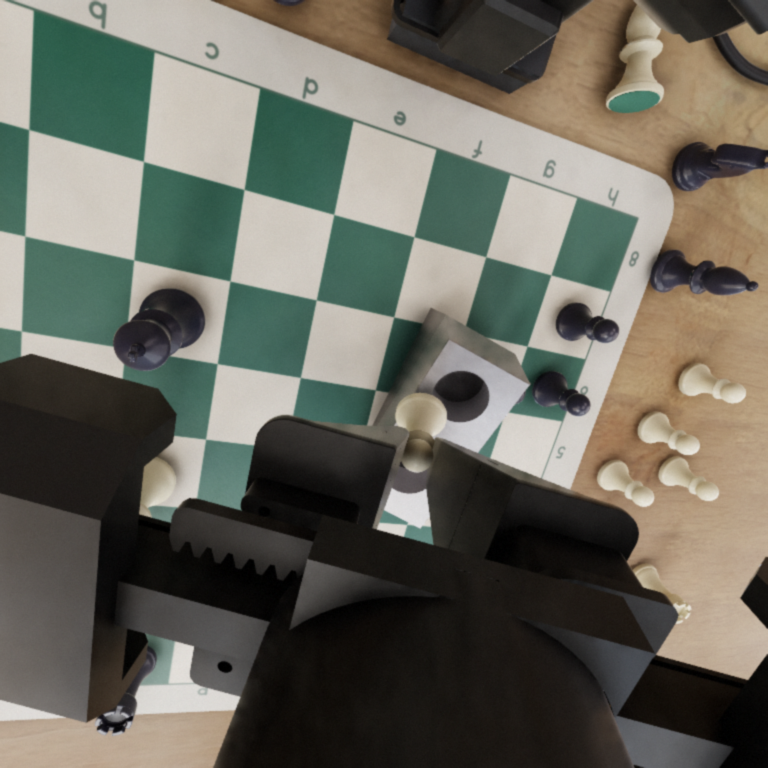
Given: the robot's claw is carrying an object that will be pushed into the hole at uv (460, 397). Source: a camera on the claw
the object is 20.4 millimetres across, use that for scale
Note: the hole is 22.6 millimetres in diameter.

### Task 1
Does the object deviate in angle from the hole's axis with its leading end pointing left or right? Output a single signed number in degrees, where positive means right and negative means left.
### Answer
3
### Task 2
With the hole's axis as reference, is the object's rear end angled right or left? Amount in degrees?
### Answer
Left, 3°
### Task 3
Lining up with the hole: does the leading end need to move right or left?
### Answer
Right
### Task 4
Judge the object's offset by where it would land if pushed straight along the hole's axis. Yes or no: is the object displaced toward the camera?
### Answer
No
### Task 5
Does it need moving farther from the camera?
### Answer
No.
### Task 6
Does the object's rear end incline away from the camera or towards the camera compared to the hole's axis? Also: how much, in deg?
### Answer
Away, 7°
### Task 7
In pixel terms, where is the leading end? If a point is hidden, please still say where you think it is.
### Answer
(421, 413)
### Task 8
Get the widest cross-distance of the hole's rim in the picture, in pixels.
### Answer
57 px
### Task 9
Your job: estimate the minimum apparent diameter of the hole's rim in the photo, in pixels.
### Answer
51 px
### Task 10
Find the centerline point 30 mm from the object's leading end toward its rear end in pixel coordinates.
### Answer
(416, 461)
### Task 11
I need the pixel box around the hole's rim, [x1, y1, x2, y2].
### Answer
[432, 370, 489, 422]
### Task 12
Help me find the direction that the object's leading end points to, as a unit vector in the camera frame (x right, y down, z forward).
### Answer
[0.13, -0.51, 0.85]
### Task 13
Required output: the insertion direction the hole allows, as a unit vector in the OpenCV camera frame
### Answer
[0.10, -0.39, 0.92]
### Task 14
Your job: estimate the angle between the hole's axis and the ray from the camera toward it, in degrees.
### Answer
25°
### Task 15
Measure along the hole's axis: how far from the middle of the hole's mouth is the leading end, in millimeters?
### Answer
2 mm
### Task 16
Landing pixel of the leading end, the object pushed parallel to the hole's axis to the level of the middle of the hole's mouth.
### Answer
(421, 411)
